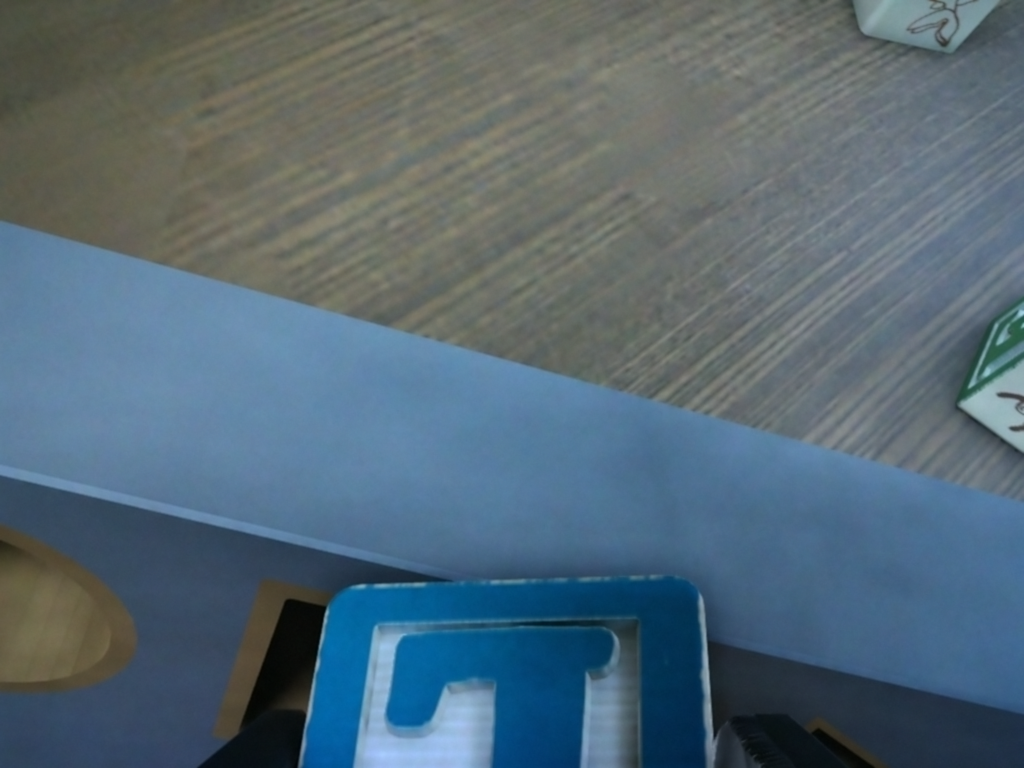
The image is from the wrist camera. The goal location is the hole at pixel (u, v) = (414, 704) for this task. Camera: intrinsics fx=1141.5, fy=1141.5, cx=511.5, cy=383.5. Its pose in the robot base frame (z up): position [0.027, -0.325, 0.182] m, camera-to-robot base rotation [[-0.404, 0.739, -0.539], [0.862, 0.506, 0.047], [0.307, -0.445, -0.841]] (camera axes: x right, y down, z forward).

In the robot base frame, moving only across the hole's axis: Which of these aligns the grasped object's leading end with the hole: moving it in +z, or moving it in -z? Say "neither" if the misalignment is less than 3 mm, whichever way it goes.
-z
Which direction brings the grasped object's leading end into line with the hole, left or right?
left
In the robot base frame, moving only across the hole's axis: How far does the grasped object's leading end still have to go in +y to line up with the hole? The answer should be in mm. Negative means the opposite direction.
-5.3
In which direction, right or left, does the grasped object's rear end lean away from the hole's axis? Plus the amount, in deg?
right, 1°
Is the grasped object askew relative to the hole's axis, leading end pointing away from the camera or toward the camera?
toward
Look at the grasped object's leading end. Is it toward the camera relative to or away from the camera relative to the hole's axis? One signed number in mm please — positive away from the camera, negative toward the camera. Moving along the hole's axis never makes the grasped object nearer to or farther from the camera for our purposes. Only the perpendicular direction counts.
-16.2
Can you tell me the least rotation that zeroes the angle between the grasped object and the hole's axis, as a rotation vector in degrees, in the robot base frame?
[1, -1, -1]
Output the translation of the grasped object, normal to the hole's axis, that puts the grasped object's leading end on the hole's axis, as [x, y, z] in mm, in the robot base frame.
[5.5, -5.3, -18.2]
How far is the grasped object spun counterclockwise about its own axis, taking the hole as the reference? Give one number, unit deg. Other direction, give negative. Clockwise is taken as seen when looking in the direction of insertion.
27
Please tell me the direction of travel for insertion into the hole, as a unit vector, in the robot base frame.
[-0.94, -0.29, -0.20]
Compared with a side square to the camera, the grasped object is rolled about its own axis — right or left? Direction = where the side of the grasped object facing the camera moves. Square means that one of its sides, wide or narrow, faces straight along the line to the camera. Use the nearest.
left
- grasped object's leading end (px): [537, 660]
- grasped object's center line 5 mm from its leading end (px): [534, 713]
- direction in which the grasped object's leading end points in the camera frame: [0.06, -0.77, 0.63]
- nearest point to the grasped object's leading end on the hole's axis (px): [411, 725]
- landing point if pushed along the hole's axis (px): [538, 638]
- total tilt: 2°
